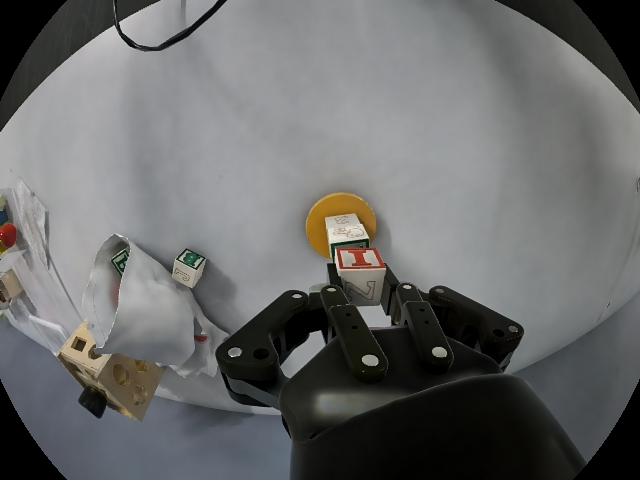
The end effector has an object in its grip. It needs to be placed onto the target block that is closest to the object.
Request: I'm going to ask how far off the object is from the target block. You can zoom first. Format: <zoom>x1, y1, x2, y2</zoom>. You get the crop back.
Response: <zoom>320, 210, 420, 310</zoom>
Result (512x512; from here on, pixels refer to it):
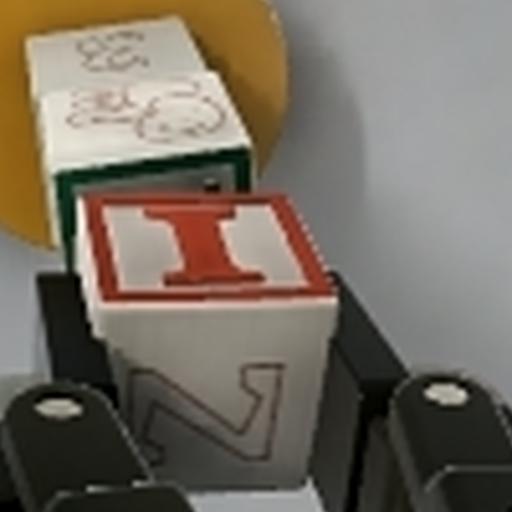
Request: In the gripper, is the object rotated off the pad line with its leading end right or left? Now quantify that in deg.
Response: 0.1° right
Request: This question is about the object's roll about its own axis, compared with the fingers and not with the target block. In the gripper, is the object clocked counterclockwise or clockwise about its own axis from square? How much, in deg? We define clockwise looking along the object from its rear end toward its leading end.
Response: 0.3° counterclockwise
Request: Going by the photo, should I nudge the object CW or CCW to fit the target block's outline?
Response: Nudge it 8.5° CCW.
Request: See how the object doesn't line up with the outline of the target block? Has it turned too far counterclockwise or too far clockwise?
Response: clockwise
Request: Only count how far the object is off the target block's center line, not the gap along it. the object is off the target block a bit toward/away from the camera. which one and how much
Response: away, 2 mm
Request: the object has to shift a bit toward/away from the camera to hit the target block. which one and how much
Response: toward, 2 mm
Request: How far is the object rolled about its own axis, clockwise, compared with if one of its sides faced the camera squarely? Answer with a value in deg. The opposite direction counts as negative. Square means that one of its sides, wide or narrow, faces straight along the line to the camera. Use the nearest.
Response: +17.9
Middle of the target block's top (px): (160, 245)
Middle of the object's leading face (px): (176, 284)
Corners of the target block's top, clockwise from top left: (47, 169), (253, 140), (262, 315), (71, 342)
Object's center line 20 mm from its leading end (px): (197, 360)
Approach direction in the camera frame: [-0.02, -0.41, 0.91]
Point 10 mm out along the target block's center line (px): (169, 279)
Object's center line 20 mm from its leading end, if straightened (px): (197, 360)
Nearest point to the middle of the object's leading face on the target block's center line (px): (167, 272)
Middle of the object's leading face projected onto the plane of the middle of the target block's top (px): (168, 257)
